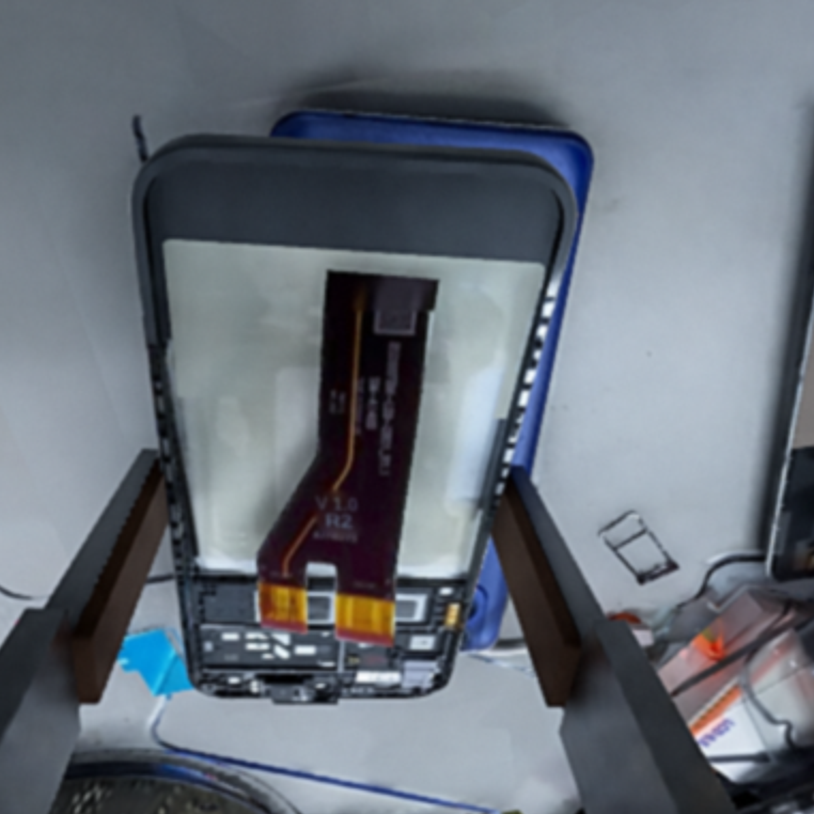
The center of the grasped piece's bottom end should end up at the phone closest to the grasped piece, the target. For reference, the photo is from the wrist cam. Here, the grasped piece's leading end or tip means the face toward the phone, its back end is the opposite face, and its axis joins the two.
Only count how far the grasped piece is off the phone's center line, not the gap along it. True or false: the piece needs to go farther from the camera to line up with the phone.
True
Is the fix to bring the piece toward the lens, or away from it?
Away from the lens, 3.3 mm.
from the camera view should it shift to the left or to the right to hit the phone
to the right
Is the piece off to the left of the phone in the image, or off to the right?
It's off to the left.
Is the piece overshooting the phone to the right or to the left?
left
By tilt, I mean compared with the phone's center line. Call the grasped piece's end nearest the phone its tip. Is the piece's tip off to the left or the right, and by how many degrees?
The right, 5°
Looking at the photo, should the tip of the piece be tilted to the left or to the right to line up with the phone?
To the left.
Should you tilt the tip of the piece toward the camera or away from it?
away
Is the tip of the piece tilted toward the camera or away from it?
toward
